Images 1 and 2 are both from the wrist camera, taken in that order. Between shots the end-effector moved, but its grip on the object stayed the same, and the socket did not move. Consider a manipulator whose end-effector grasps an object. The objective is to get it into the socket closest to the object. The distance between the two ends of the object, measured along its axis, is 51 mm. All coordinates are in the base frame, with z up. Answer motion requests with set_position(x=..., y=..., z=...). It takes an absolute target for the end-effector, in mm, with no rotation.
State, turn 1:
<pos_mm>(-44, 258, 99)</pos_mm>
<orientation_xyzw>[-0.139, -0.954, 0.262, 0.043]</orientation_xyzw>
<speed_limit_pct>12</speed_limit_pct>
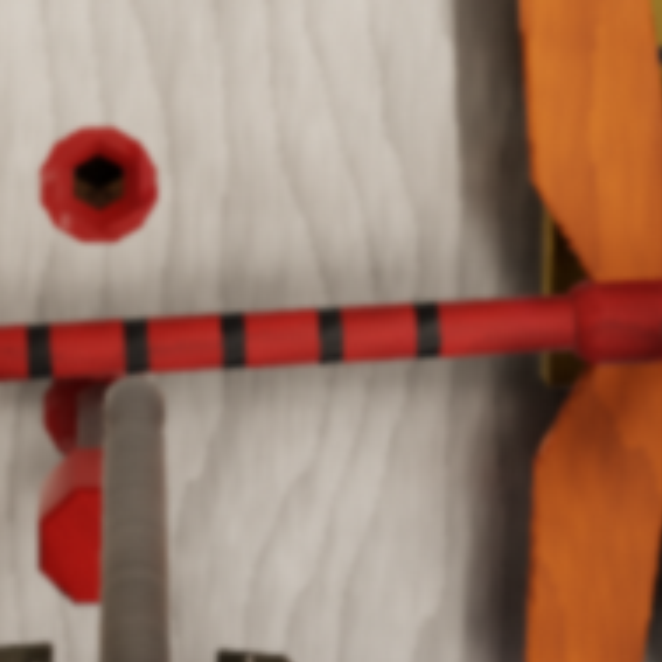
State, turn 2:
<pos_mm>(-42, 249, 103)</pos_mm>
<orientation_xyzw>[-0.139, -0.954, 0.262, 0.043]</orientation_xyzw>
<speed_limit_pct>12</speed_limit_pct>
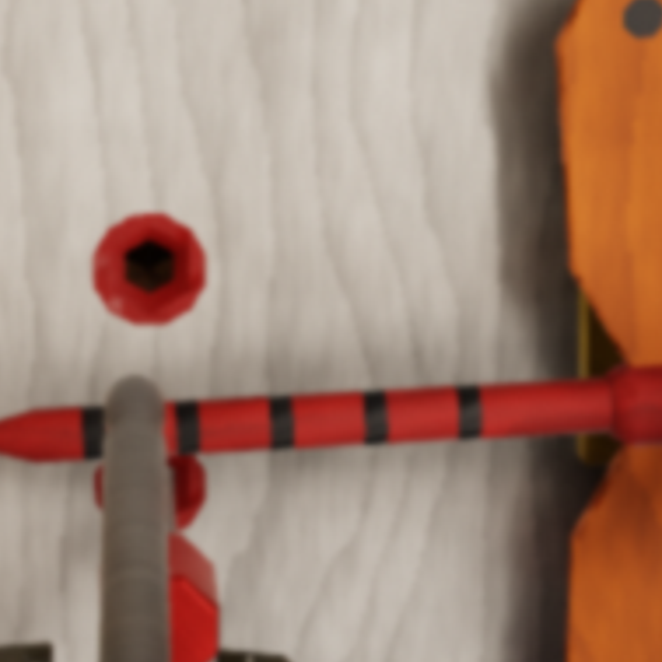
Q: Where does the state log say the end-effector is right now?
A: (-42, 249, 103)
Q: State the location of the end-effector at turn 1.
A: (-44, 258, 99)
